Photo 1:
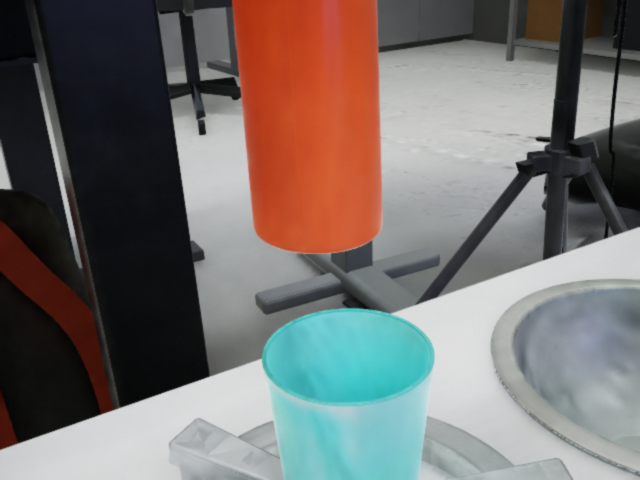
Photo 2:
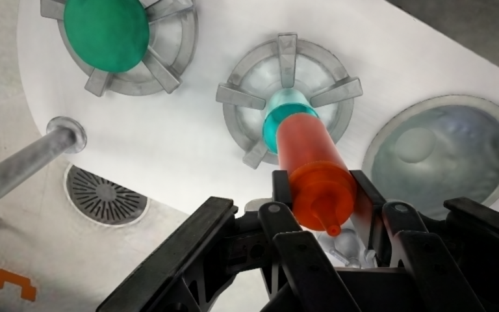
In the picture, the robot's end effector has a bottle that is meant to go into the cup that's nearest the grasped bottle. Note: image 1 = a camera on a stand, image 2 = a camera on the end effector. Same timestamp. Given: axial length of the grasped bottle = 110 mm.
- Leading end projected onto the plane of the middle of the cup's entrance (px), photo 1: (323,335)
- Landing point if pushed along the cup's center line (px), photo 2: (297,119)
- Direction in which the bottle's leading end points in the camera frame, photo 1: [0.02, 0.90, 0.43]
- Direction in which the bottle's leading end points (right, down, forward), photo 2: [0.06, -0.45, 0.89]

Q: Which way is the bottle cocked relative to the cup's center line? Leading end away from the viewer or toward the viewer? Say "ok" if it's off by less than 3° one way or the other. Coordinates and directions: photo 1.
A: ok
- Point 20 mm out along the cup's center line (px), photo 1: (345,288)
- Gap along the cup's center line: 34.4 mm
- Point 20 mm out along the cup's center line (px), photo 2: (293,141)
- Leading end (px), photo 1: (318,227)
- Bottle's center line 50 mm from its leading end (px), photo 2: (307,170)
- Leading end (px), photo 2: (300,135)

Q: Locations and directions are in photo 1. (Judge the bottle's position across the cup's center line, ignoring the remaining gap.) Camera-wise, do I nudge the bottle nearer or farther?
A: nearer

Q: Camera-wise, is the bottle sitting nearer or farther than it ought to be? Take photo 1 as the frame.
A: farther
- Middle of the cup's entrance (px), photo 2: (292,131)
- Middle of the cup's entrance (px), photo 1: (347,350)
